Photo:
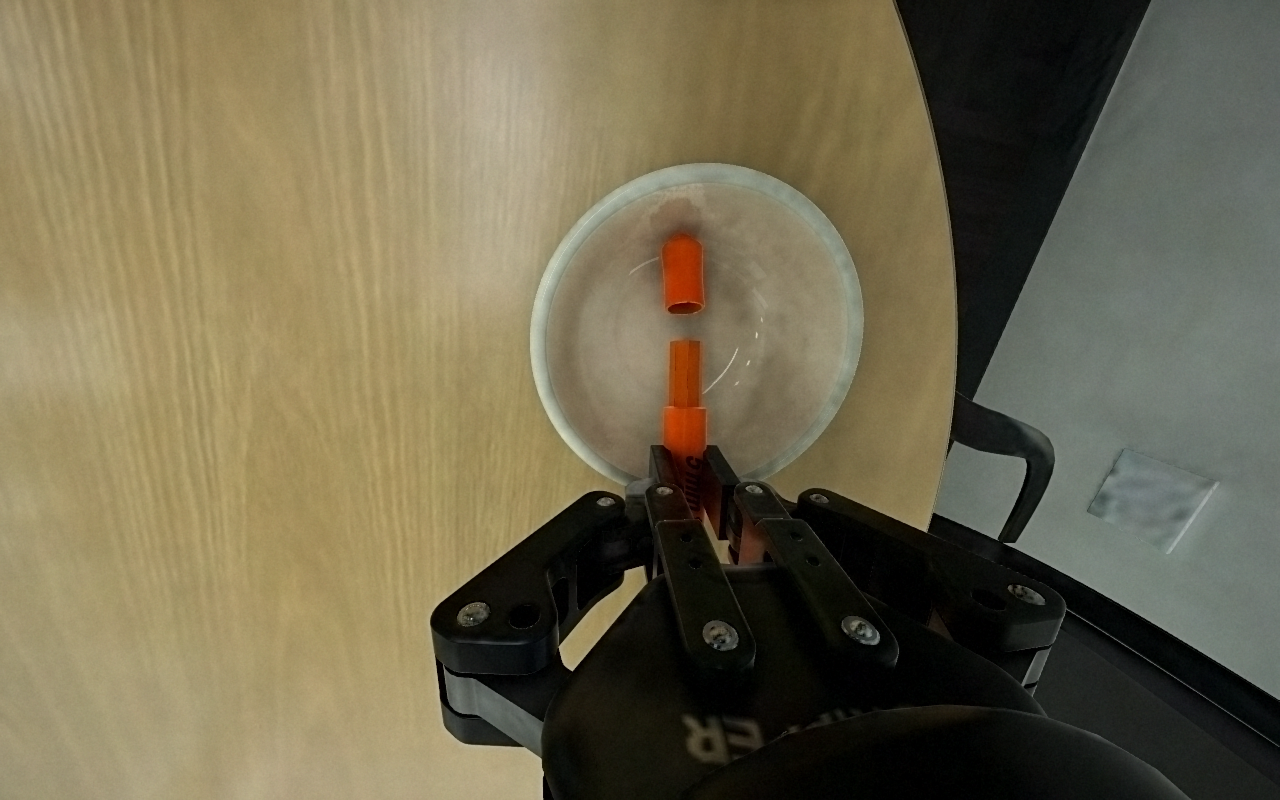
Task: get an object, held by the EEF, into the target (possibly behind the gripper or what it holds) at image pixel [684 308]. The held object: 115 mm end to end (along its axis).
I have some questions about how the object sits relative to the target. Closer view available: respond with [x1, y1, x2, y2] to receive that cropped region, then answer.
[580, 250, 830, 500]
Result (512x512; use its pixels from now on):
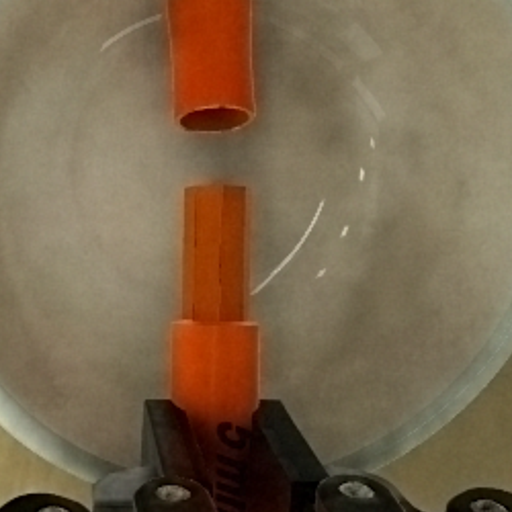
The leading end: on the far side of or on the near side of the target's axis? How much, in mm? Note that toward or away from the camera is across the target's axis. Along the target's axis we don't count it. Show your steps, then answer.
Leading end at (217, 188), target at (214, 119)
Gap along the axis ≈ 17.7 mm
Pushed straight in, it lands at (213, 103)
Its miss has a component of 16.5 px to the near side
Scale that way ≈ 1.67 px/mm
Offset = 16.5 / 1.67 = 9.9 mm
Final answer: Near side, 9.9 mm
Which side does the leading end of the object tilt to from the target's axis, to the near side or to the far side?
Near side
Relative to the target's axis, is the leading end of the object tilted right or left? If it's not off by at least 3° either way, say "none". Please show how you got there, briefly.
Leading end at (217, 188)
50 mm back along its center line: (213, 435)
If it were straight, that would be at (230, 440)
The difference has a component of 17.0 px left
At about 5.08 px/mm, that's 17.0 / 5.08 = 3.3 mm
Its rear end leans asin(3.3 / 50) = 4° that way, so its leading end points right
Final answer: Right
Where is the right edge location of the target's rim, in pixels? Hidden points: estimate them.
(249, 117)
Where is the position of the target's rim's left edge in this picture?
(179, 122)
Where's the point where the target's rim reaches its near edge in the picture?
(213, 107)
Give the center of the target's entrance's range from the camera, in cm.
18.3 cm
